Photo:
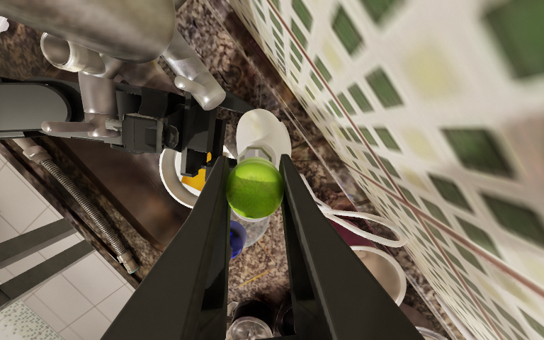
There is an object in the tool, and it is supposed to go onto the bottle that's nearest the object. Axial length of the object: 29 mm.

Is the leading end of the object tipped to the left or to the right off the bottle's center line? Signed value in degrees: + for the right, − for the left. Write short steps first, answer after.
Leading end at (255, 180)
20 mm back along its center line: (255, 189)
If it were straight, that would be at (247, 192)
The difference has a component of 8.0 px to the right
At about 2.21 px/mm, that's 8.0 / 2.21 = 3.6 mm
Its back end leans asin(3.6 / 20) = 10° that way, so its leading end points to the left
=> -10

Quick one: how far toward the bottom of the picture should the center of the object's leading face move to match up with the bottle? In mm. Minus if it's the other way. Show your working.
Leading end at (255, 180), bottle at (254, 164)
Gap along the axis ≈ 4.8 mm
Pushed straight on, it lands at (256, 177)
Its miss has a component of 13.7 px toward the bottom of the picture
Scale that way ≈ 1.7 px/mm
Offset = 13.7 / 1.7 = 8.1 mm
=> -8.1

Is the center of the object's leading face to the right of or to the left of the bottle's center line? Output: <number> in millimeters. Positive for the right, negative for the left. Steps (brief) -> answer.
Leading end at (255, 180), bottle at (254, 164)
Gap along the axis ≈ 4.8 mm
Pushed straight on, it lands at (256, 177)
Its miss has a component of 2.4 px to the right
Scale that way ≈ 1.73 px/mm
Offset = 2.4 / 1.73 = 1.4 mm
=> 1.4

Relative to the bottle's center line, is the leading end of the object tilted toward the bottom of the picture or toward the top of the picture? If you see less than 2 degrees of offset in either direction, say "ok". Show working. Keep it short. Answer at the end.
Leading end at (255, 180)
20 mm back along its center line: (255, 189)
If it were straight, that would be at (247, 192)
The difference has a component of 2.9 px toward the top of the picture
At about 2.14 px/mm, that's 2.9 / 2.14 = 1.4 mm
Its back end leans asin(1.4 / 20) = 4° that way, so its leading end points toward the bottom of the picture
=> Down
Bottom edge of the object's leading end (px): (255, 203)
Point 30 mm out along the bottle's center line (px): (240, 178)
